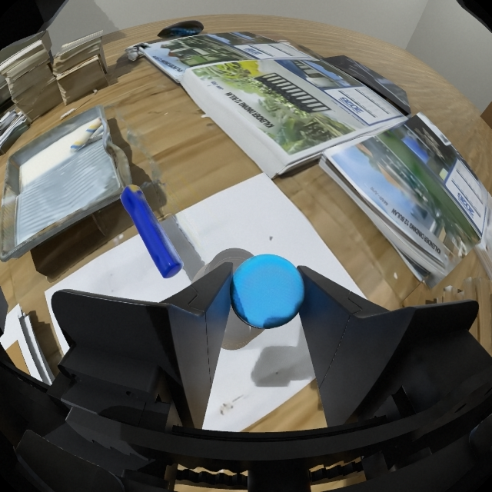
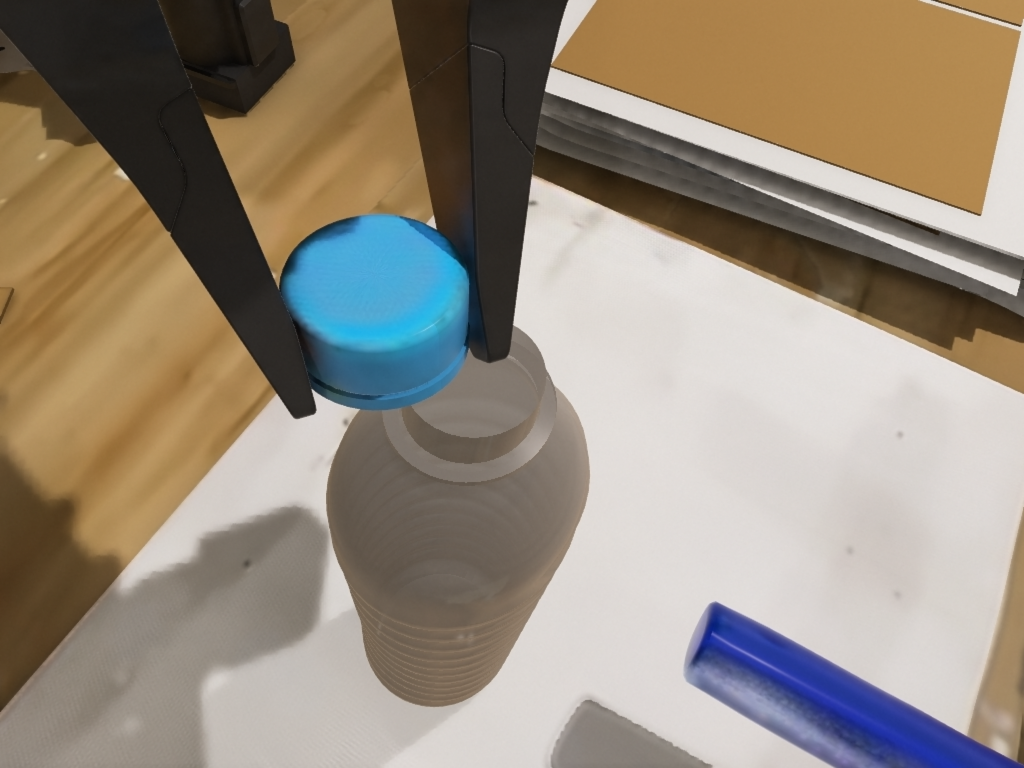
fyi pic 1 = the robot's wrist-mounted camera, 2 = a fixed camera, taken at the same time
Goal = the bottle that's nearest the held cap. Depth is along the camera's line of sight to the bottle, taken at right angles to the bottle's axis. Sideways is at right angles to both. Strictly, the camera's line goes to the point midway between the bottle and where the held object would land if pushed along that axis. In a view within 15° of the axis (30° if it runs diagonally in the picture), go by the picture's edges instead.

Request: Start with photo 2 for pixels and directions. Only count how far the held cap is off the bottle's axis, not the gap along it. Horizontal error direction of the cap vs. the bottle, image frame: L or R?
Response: L

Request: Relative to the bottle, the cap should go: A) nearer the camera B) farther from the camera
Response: A

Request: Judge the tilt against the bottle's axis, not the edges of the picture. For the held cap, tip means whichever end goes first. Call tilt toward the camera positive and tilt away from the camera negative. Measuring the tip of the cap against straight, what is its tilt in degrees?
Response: +6°

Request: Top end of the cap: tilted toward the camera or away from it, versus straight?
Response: Away
